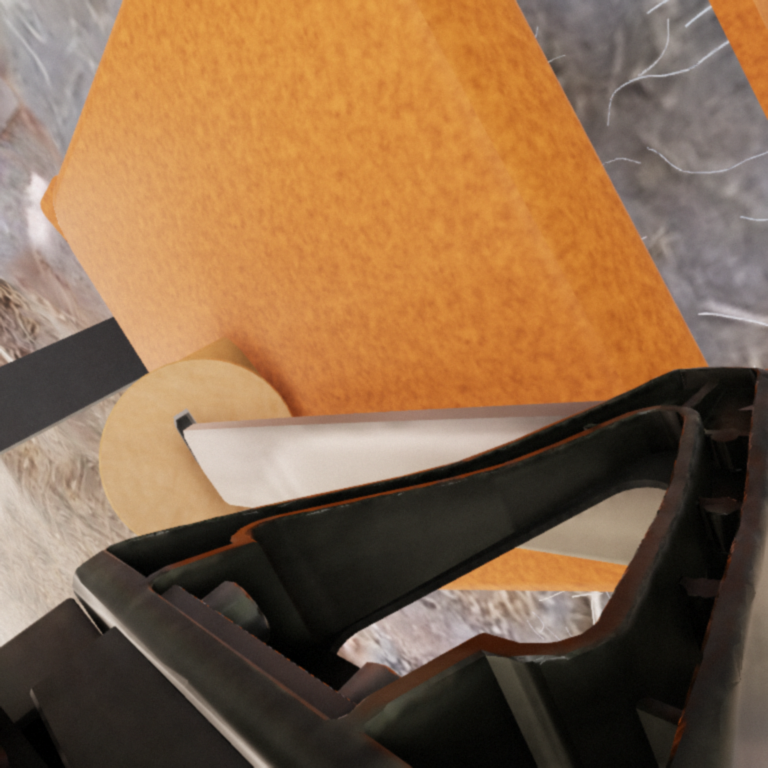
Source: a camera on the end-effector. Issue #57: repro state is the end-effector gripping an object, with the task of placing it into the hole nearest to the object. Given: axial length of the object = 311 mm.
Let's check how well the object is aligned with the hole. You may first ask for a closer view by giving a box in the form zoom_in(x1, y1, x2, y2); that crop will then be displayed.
zoom_in(0, 280, 380, 660)
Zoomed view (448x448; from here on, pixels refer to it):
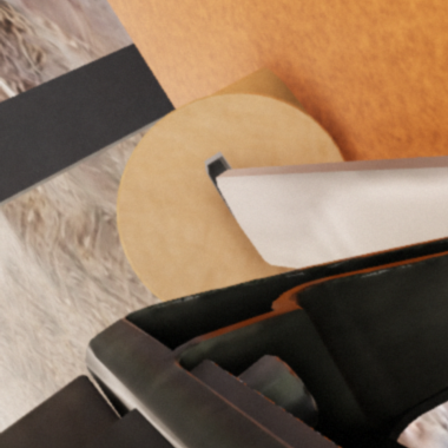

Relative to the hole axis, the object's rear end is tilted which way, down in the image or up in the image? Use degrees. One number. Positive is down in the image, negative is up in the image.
1

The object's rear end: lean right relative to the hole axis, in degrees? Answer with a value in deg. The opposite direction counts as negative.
19

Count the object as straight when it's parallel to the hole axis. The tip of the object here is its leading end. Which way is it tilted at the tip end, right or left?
left

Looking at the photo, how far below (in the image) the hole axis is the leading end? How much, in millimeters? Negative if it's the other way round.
4

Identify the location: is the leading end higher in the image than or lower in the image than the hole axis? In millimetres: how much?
4 mm lower

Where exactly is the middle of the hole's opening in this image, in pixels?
x=241, y=205

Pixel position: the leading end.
x=247, y=219

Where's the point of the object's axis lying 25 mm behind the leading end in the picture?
x=293, y=222

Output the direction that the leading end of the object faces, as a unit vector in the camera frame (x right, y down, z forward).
[-0.65, 0.06, 0.76]

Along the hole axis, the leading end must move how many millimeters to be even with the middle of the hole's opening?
Unclear from nearly end-on: about 2 to 26 mm. A side view would settle it.

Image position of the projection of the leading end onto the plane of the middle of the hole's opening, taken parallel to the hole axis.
x=241, y=218

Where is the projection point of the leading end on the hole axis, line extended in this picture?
x=248, y=205
